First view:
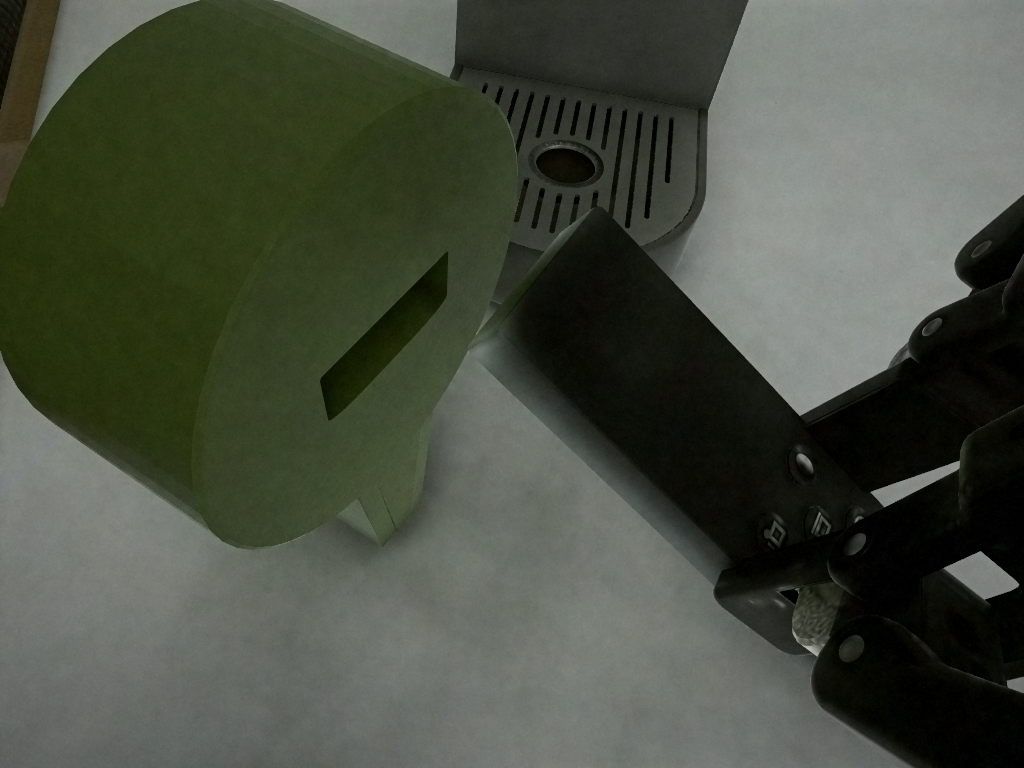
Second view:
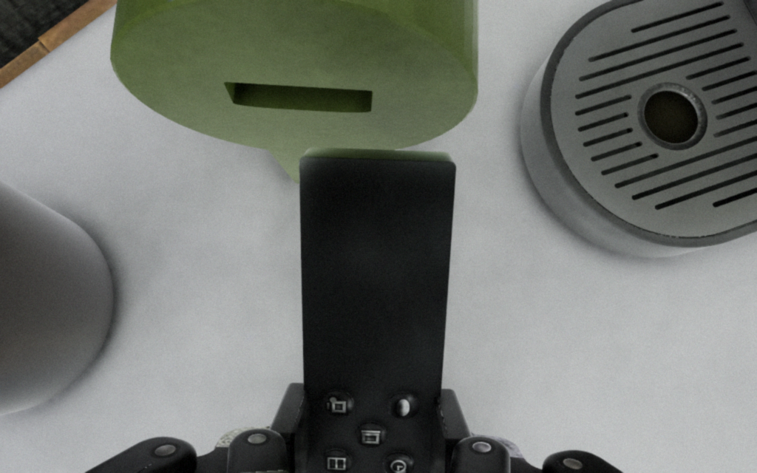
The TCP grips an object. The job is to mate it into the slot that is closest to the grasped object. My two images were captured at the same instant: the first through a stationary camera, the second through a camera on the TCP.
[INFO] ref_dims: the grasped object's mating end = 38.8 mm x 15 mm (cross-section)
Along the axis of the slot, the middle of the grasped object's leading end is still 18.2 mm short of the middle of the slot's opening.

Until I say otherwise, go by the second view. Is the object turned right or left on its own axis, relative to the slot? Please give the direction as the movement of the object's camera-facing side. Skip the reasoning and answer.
Left
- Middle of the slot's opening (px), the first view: [390, 335]
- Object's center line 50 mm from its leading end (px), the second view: [373, 327]
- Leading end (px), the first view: [531, 274]
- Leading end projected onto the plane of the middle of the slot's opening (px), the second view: [381, 87]
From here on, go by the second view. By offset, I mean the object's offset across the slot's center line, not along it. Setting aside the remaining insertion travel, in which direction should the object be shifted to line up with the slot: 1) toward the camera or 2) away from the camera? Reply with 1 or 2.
2
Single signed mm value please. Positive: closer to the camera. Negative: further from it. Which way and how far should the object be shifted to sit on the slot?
-11.2
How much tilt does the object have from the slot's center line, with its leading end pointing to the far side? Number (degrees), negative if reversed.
-30
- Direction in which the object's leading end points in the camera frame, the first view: [-0.70, -0.68, -0.22]
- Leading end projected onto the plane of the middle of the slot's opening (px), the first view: [454, 235]
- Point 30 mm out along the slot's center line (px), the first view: [519, 409]
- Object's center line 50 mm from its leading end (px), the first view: [696, 442]
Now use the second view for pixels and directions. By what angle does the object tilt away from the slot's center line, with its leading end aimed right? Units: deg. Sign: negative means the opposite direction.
-3
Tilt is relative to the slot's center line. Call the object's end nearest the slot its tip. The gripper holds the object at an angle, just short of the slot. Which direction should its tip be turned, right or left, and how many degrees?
Right, 3 degrees
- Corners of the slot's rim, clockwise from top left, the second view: [223, 81], [372, 90], [370, 114], [234, 106]
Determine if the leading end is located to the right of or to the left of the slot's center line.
Right
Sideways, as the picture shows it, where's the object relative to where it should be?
Too far right
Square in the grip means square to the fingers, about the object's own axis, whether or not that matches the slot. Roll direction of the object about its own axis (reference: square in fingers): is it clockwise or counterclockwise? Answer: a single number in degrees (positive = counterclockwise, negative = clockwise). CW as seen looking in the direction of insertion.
+1
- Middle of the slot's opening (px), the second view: [300, 98]
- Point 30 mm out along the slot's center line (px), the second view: [293, 203]
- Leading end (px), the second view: [378, 153]
